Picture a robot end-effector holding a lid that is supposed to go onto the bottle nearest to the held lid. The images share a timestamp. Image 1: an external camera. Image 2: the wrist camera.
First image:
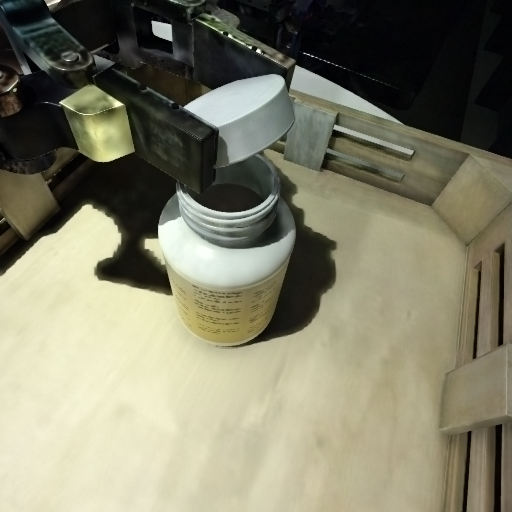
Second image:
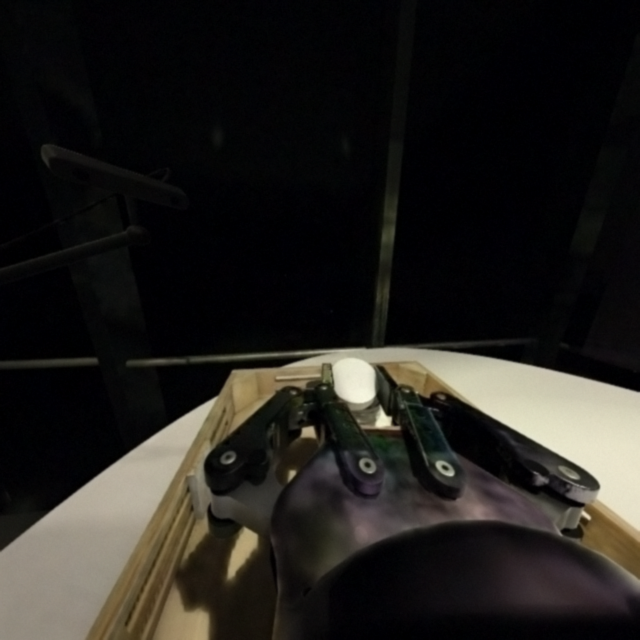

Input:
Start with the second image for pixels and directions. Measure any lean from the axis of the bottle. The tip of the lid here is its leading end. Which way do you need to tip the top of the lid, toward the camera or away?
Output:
away
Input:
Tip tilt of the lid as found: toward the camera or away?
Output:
As found, the tip is tilted 27° away from the camera.
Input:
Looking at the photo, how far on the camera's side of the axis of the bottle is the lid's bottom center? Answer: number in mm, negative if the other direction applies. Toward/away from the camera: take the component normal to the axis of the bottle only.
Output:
4.8
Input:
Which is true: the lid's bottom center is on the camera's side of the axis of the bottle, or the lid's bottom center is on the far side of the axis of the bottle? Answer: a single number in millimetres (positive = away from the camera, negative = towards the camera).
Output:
-4.8
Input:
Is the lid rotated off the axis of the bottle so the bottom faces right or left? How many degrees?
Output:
7° left
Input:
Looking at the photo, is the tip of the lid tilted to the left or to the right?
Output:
To the left.
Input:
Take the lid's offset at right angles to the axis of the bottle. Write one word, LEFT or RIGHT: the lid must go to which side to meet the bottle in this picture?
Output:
RIGHT
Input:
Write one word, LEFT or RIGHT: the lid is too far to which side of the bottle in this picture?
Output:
LEFT
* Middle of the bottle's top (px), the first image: [230, 178]
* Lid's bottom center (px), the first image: [237, 136]
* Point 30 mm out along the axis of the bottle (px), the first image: [232, 97]
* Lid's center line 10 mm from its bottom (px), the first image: [225, 106]
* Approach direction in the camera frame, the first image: [-0.08, 0.56, 0.83]
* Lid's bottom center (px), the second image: [351, 385]
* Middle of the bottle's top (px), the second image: [359, 395]
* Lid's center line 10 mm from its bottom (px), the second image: [353, 379]
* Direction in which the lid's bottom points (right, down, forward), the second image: [-0.03, 0.72, 0.69]
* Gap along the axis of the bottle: 11.2 mm
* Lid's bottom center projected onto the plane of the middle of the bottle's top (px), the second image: [351, 397]
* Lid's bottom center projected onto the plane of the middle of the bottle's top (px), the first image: [236, 162]
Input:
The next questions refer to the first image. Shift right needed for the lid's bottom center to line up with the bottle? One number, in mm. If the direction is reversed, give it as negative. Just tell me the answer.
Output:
-1.9
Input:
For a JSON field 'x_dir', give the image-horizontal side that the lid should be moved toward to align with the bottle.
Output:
left
